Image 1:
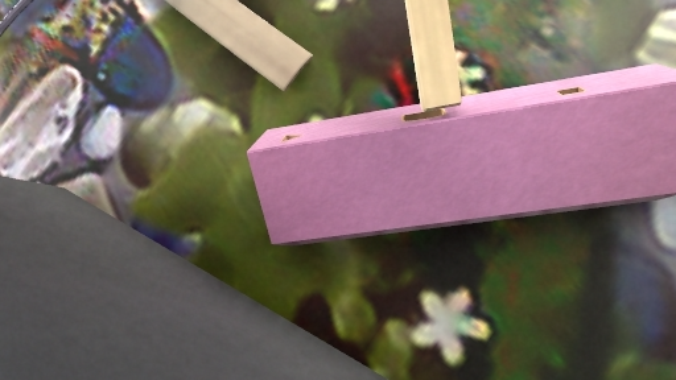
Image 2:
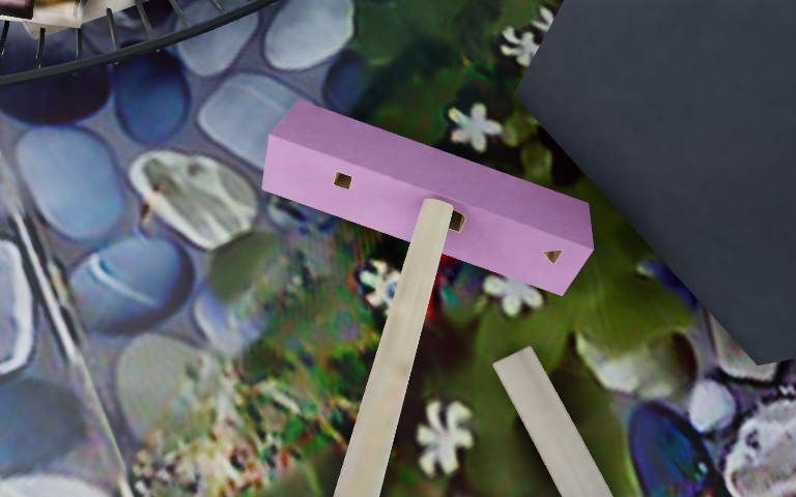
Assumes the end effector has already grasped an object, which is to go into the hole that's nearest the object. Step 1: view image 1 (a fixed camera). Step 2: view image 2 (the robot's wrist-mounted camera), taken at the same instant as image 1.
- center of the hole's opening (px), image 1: (423, 115)
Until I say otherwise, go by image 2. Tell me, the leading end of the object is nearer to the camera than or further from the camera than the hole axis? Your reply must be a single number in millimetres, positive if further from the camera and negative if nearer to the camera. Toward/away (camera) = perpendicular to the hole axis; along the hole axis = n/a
-5
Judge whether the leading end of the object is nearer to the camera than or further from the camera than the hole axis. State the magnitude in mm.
5 mm nearer
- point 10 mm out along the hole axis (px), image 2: (443, 236)
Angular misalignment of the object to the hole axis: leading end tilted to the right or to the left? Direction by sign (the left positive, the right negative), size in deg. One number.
-0.5
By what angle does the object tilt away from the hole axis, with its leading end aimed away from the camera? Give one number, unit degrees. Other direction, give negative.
-12.1
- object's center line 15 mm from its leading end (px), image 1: (432, 47)
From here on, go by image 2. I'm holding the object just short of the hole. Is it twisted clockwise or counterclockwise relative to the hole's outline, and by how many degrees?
Counterclockwise, 6.0 degrees.
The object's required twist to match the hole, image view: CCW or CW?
CW
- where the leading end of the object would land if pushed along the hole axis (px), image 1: (443, 116)
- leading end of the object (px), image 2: (438, 205)
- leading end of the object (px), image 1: (442, 108)
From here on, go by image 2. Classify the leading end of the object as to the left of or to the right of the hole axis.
left
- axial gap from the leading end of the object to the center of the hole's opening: 2 mm
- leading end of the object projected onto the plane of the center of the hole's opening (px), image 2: (439, 202)
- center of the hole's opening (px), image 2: (448, 218)
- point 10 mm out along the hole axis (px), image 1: (418, 77)
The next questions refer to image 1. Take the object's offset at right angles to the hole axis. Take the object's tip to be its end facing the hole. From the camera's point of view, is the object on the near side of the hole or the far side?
The near side.
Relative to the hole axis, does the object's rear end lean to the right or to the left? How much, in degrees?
1.4 degrees left
